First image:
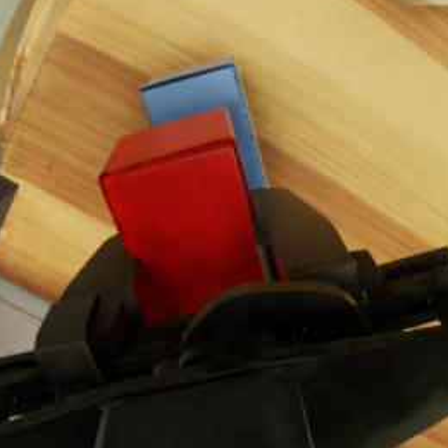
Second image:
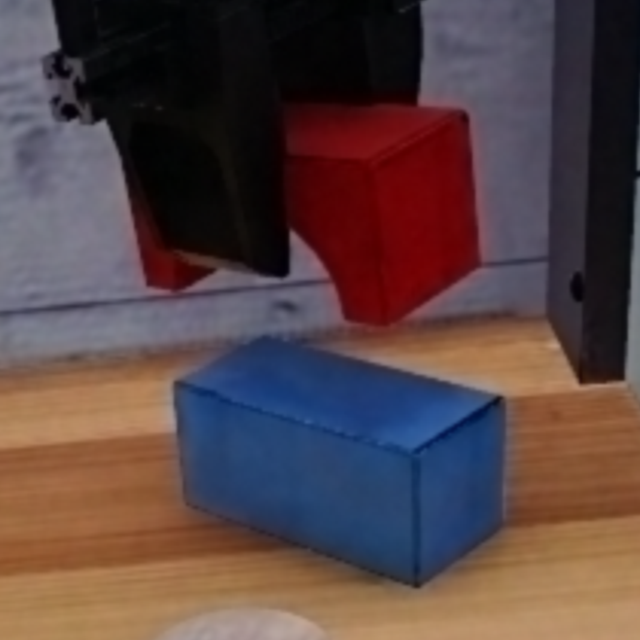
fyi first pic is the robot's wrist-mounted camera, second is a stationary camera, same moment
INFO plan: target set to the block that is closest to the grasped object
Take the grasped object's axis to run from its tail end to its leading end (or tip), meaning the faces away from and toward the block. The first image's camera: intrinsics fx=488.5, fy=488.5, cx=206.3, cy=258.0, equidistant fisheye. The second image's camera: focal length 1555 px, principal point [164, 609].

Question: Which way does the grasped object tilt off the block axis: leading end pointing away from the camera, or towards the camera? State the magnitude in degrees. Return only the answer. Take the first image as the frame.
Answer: Towards, 1.2°
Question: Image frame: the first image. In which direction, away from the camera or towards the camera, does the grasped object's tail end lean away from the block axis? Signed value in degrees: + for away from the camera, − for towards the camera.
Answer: 1.2
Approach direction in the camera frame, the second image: [0.10, 0.85, 0.52]
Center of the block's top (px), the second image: [332, 387]
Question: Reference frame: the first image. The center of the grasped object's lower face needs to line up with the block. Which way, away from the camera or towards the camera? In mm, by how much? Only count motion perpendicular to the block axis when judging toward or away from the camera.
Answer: Towards, 9 mm
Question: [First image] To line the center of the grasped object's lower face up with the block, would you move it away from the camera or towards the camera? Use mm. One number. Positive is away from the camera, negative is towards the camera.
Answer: -9
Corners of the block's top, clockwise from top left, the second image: [167, 381], [263, 332], [510, 394], [416, 454]
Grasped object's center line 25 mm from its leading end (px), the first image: [205, 272]
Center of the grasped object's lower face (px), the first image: [203, 224]
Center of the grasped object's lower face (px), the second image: [307, 277]
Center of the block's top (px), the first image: [213, 170]
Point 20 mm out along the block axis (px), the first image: [209, 194]
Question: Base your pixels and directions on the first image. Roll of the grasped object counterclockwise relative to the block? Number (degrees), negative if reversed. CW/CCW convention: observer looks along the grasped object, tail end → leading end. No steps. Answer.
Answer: 0.2
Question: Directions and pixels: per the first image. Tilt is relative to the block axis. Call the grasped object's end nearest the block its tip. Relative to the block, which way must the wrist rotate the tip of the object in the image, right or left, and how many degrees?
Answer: Right, 4.8 degrees
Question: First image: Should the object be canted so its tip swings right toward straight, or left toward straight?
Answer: Right
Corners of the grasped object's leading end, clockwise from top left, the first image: [116, 137], [226, 105], [277, 298], [185, 320]
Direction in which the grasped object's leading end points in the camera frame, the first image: [-0.02, -0.51, 0.86]
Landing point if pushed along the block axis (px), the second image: [312, 371]
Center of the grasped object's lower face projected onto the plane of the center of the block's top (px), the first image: [207, 198]
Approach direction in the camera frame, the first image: [0.06, -0.48, 0.88]
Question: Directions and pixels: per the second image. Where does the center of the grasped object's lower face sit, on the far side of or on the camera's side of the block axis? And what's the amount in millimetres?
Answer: Far side, 9 mm
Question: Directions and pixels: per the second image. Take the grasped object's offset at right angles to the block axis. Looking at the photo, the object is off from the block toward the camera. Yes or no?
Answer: No
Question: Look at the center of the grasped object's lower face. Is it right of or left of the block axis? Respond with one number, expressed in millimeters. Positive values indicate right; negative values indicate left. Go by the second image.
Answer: -4
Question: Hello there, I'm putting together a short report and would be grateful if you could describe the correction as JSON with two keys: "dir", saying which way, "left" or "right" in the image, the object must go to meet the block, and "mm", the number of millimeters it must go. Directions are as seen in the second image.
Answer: {"dir": "right", "mm": 4}
